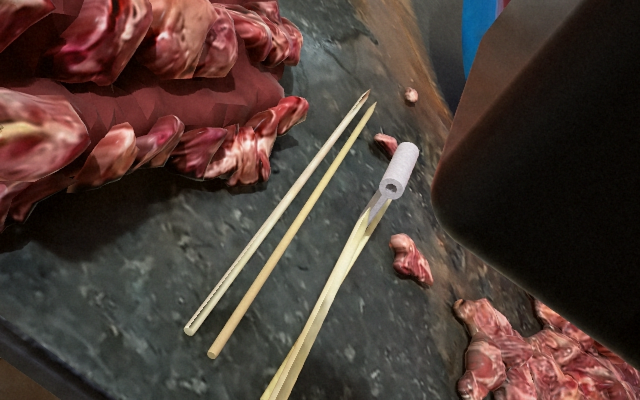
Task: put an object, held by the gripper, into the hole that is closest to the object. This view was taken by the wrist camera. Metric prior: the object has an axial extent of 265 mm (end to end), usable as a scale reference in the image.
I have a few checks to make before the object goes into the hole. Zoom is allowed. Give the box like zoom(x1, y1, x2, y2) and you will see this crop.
zoom(320, 170, 420, 270)
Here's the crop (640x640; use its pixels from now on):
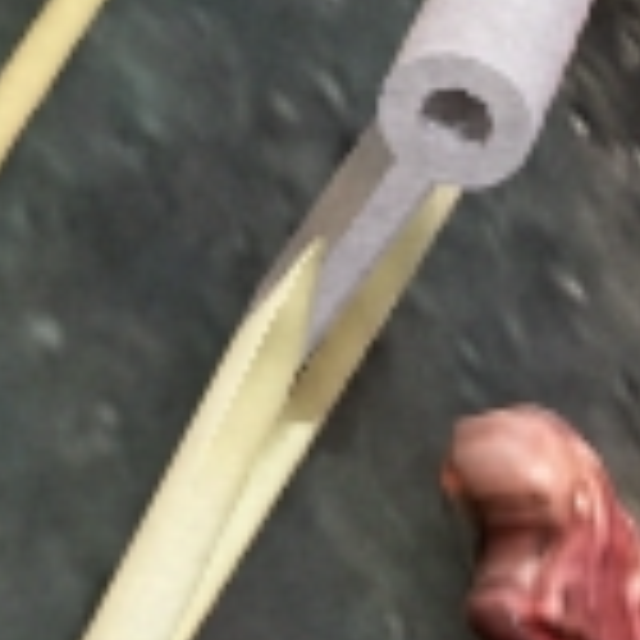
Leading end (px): (320, 240)
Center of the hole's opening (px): (455, 121)
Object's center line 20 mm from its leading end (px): (250, 386)
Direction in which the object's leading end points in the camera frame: [0.30, -0.47, 0.83]
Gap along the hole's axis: 18.0 mm
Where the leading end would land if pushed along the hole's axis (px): (382, 110)
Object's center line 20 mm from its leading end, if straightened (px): (241, 403)
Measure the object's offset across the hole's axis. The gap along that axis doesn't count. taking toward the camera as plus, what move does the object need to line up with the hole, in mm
+1.7 mm
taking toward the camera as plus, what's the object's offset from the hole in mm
-1.7 mm
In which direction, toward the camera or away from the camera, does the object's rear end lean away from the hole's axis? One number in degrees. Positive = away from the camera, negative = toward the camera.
-4
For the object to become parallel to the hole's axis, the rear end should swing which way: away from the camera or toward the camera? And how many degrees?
4° away
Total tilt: 4°
